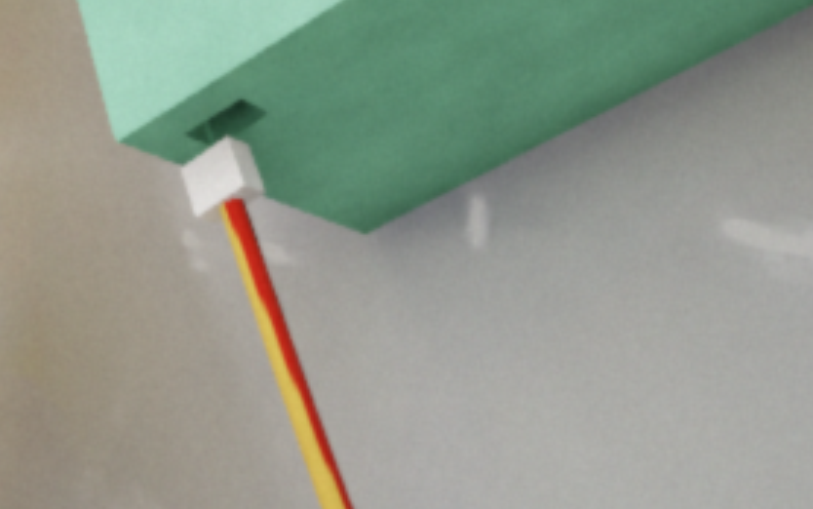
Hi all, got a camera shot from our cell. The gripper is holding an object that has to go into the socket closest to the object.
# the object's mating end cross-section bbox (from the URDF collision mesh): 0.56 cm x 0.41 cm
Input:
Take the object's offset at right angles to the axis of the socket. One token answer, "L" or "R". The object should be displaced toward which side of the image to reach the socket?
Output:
R

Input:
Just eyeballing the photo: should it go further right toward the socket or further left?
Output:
It should go further right.

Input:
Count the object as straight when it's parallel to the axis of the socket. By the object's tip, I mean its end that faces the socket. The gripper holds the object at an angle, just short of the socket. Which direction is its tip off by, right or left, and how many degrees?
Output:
Right, 2 degrees

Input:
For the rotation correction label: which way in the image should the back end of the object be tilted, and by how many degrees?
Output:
Right, 2°

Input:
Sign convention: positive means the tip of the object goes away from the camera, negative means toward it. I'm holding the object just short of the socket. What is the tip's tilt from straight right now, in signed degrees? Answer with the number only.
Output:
7

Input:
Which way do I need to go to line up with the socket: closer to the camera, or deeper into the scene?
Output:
Closer to the camera.

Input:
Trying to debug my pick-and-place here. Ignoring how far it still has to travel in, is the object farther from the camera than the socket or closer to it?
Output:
Farther
